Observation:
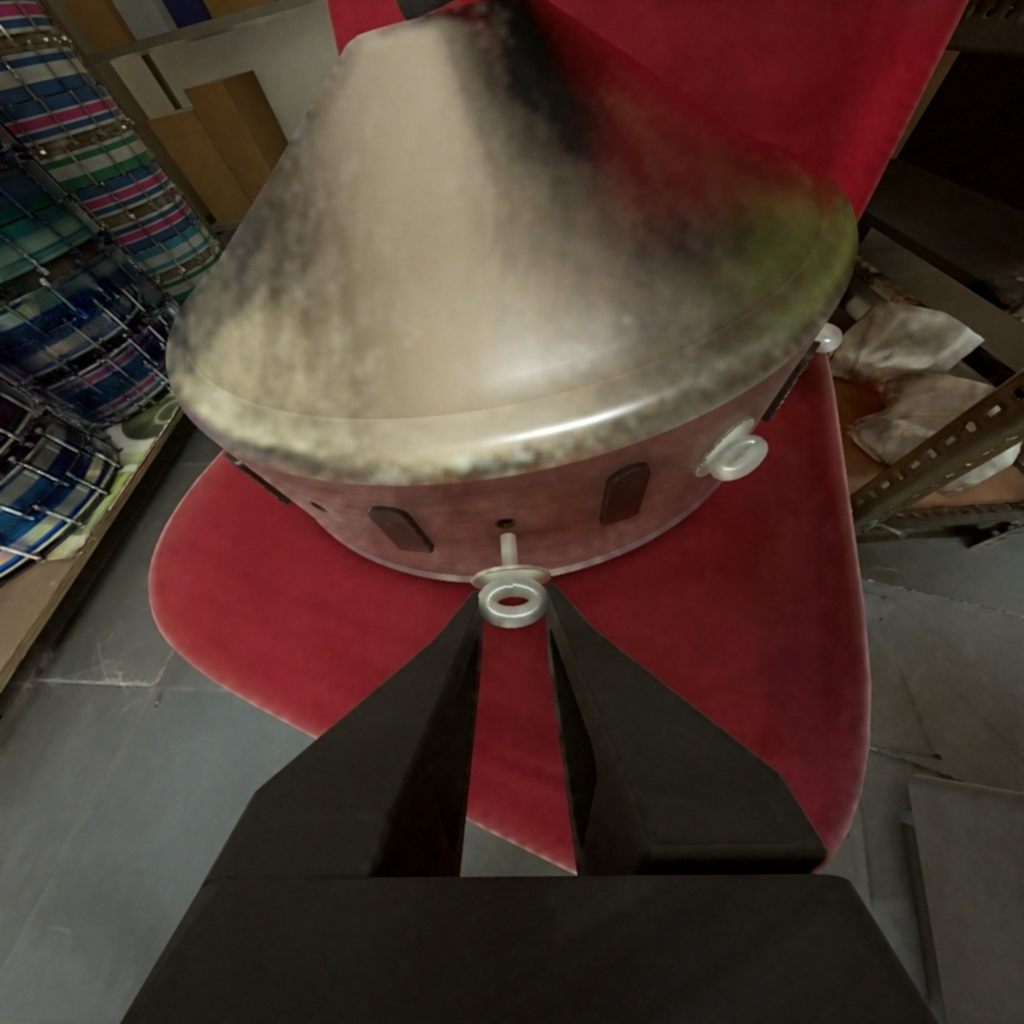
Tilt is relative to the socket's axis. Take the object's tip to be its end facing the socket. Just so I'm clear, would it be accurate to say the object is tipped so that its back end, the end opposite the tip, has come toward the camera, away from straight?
No

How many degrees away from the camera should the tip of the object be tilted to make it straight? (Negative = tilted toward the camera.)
5°
